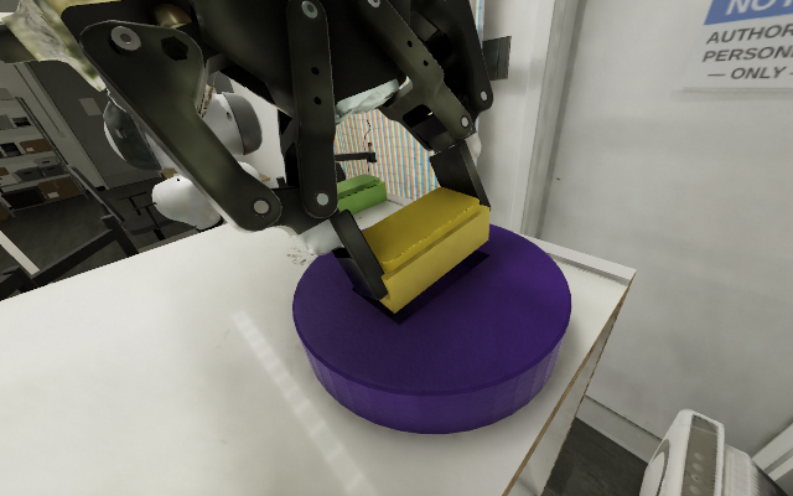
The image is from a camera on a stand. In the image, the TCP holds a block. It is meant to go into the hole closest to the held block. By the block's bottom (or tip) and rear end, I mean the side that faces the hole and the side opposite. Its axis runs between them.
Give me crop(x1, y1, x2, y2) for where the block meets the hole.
crop(280, 120, 560, 400)
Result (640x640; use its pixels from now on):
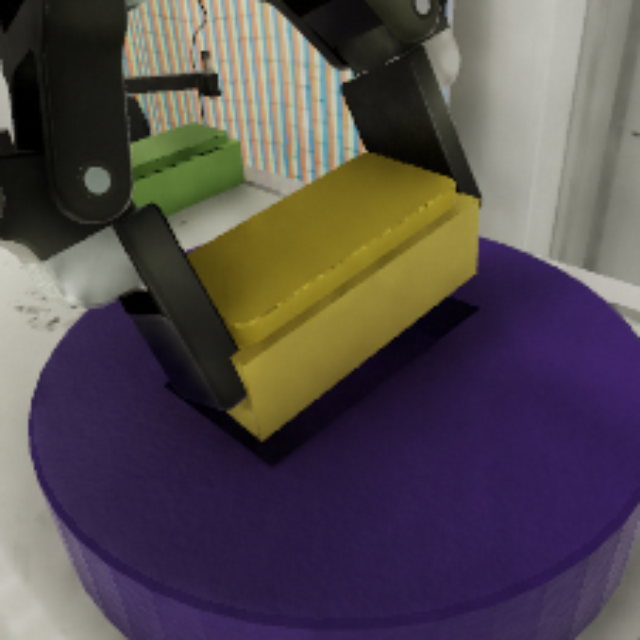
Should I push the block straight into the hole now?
No. Swing the block's rear end 3° right and 7° farther from the camera, pivoting on its bottom. Roll it 3° counterclockwise, as seen from its rear end. Then guide it straight in.
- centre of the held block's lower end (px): (326, 316)
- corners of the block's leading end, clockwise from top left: (167, 361), (371, 227), (477, 272), (261, 441)
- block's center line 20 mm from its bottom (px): (315, 240)
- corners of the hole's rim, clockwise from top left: (162, 384), (365, 263), (480, 308), (272, 467)
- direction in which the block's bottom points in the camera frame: [0.16, 0.78, 0.61]
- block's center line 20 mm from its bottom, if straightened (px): (321, 234)
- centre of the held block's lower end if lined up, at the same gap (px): (326, 317)
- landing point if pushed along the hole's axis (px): (327, 343)
